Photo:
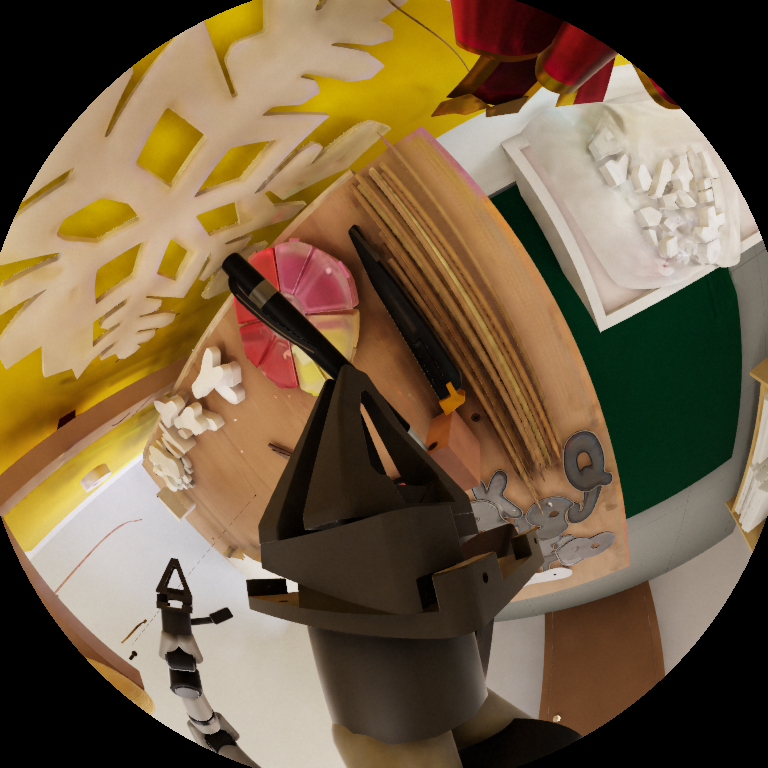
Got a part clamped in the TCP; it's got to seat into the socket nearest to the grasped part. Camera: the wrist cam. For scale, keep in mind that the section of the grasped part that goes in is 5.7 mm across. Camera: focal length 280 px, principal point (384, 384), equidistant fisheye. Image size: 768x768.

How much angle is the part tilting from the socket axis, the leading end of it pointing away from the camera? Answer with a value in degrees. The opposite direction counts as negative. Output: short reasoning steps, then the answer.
If it were straight, the part would be seen about 66° from end-on
It's seen about 55° from end-on
Its back end leans 66 - 55 = 11° closer to the camera, so its leading end points farther from the camera
=> +11
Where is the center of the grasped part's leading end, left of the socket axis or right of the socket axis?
left
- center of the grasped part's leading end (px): (426, 450)
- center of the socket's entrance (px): (432, 446)
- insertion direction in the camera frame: [0.64, 0.76, 0.15]
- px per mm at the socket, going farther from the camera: 0.7
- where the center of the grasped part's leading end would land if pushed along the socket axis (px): (428, 452)
